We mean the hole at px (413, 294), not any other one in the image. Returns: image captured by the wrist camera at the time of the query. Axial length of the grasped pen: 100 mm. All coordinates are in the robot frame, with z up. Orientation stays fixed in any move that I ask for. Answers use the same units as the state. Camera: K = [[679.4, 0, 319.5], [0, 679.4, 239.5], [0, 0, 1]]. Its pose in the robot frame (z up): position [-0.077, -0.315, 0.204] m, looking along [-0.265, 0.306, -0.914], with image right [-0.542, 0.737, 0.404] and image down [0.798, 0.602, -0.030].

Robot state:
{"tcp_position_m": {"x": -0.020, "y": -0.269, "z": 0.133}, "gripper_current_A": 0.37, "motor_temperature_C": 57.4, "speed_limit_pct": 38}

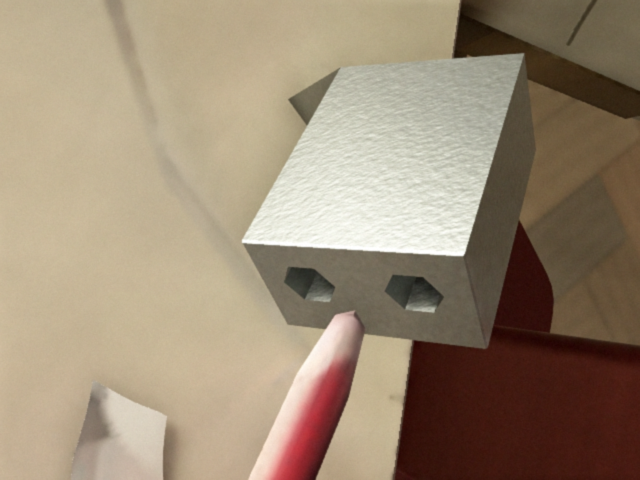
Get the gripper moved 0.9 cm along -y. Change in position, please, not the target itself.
{"x": 0.000, "y": -0.009, "z": 0.000}
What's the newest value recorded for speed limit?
38%
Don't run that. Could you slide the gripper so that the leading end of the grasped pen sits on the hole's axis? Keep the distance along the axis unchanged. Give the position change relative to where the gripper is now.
{"x": 0.000, "y": 0.010, "z": 0.000}
